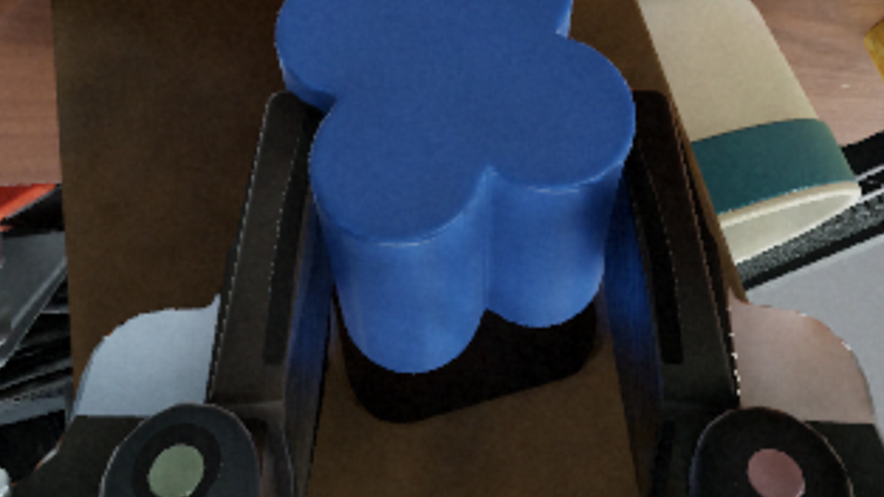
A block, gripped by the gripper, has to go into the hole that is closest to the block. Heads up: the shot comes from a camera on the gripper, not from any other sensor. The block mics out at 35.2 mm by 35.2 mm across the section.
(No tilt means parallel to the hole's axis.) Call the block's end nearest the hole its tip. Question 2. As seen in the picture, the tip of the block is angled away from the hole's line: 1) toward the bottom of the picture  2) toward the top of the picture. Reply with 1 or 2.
1
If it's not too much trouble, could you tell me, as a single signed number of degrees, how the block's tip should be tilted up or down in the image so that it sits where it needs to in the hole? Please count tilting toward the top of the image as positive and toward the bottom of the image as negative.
+12.7°
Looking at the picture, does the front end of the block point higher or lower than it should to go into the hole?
lower
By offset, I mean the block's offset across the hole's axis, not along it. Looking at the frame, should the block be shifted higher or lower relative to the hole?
Lower
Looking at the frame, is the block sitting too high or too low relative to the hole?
Too high
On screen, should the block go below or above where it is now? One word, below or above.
below
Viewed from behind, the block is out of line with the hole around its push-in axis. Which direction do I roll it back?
Clockwise
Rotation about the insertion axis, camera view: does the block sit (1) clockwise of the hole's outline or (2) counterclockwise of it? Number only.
2
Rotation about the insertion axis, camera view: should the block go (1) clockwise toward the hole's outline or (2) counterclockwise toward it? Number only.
1
